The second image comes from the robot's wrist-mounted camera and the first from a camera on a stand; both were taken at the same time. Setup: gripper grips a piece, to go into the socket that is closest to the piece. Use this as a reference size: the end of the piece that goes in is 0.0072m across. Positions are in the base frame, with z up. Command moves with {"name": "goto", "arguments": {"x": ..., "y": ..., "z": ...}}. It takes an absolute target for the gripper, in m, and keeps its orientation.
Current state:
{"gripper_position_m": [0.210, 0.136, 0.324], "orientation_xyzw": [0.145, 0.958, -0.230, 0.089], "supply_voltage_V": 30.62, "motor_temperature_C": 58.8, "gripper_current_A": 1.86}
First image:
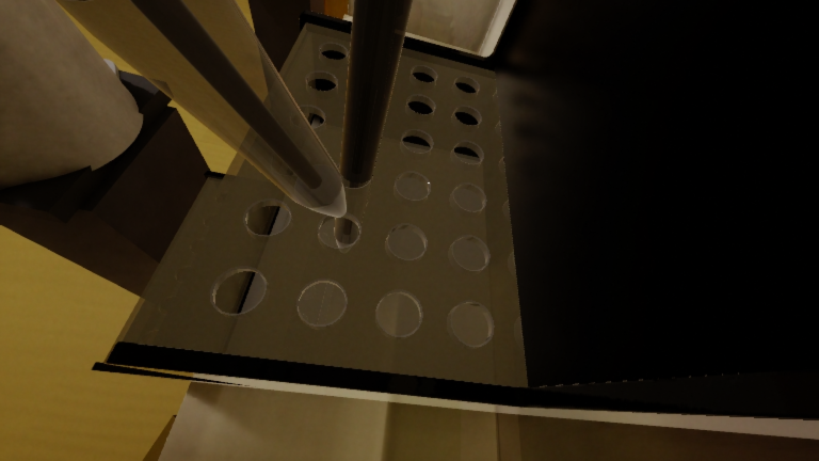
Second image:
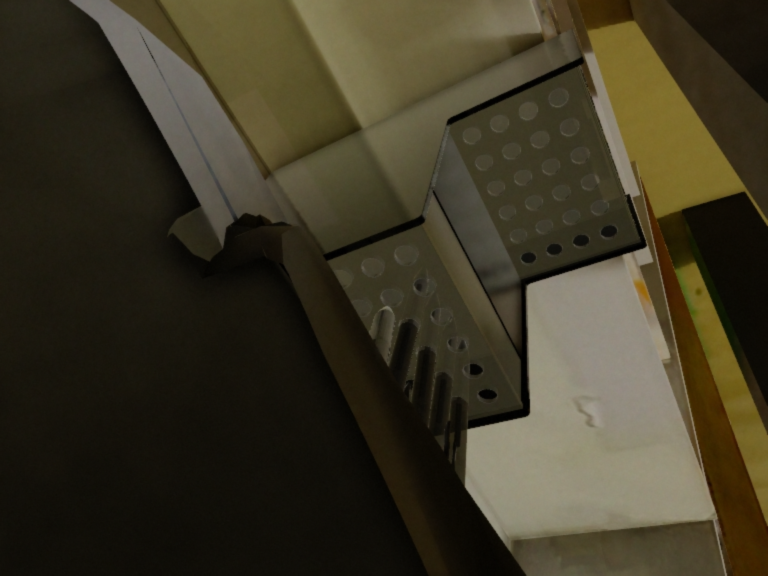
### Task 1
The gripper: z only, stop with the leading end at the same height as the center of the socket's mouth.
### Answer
{"name": "goto", "arguments": {"x": 0.210, "y": 0.136, "z": 0.314}}

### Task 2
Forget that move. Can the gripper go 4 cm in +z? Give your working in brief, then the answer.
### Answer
Now at [0.210, 0.136, 0.324]
Move by [0.000, 0.000, 0.040]
x: 0.210 + 0.000 = 0.210
y: 0.136 + 0.000 = 0.136
z: 0.324 + 0.040 = 0.364
Answer: {"name": "goto", "arguments": {"x": 0.210, "y": 0.136, "z": 0.364}}
